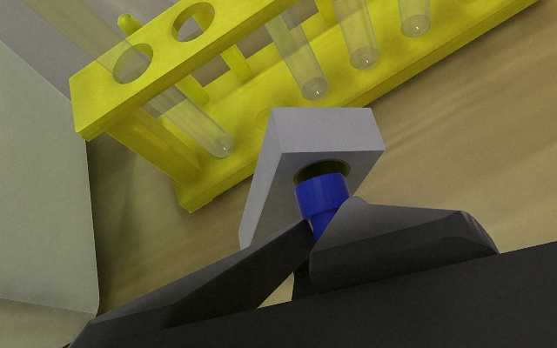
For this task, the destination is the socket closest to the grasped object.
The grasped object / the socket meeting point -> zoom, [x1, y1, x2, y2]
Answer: [250, 120, 390, 260]
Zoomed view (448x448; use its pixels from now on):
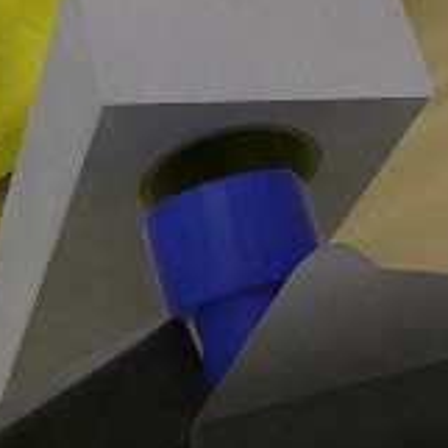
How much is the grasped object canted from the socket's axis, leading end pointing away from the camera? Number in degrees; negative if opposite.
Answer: -16
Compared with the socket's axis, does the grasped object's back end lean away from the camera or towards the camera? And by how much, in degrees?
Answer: Away, 16°
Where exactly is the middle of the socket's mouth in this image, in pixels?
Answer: (230, 175)
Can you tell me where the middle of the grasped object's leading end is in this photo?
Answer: (219, 197)
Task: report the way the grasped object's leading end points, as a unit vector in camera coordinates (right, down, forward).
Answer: [-0.26, -0.93, 0.25]
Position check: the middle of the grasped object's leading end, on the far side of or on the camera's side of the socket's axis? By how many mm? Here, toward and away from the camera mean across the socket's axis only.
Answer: Camera's side, 5.5 mm
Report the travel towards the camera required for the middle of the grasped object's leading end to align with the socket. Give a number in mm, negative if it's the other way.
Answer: -5.5
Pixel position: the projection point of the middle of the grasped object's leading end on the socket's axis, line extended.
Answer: (241, 218)
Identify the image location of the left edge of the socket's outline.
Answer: (150, 196)
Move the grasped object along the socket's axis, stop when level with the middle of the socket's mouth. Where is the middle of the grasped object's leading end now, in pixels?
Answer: (208, 153)
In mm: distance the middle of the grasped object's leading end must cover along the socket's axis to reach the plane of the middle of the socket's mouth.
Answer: 5.1 mm
